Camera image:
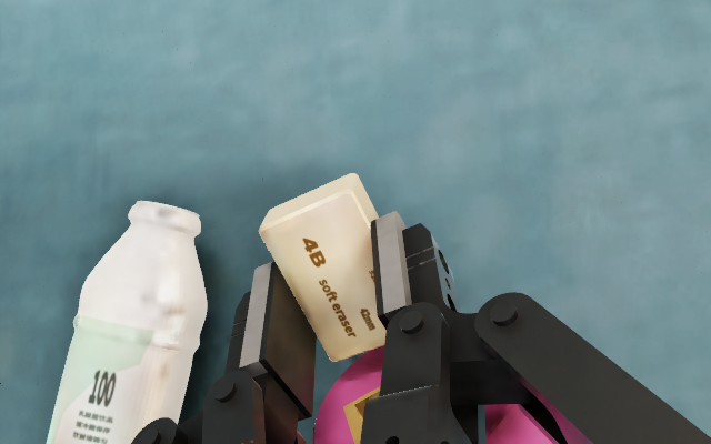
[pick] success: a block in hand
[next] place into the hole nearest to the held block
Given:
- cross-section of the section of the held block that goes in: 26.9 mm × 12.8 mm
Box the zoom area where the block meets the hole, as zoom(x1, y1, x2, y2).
zoom(150, 24, 570, 444)
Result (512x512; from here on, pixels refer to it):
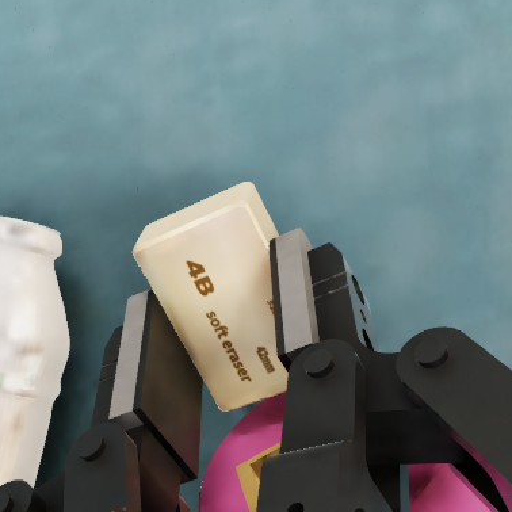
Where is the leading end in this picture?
(279, 382)
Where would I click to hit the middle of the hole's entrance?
(318, 450)
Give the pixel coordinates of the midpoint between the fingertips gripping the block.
(234, 312)
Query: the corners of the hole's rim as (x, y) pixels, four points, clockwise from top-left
(249, 464), (368, 397), (393, 435), (264, 507)
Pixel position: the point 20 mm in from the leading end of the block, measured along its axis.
(239, 308)
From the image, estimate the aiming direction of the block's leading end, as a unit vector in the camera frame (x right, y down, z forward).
[0.44, 0.84, 0.31]
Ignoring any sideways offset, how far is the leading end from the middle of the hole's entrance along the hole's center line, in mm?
6 mm
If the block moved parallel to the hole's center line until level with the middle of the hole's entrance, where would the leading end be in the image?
(291, 402)
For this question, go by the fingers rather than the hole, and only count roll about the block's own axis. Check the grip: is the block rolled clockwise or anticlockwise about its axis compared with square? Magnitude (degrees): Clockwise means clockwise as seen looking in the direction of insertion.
0 deg
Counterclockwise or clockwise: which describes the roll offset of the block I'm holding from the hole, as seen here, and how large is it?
Clockwise, 16°.
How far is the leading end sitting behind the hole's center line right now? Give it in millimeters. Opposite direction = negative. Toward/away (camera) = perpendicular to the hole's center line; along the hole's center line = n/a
20
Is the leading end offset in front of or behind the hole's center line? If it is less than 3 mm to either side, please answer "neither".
Behind
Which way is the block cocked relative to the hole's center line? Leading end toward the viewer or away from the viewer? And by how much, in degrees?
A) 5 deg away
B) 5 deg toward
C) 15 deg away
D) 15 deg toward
B
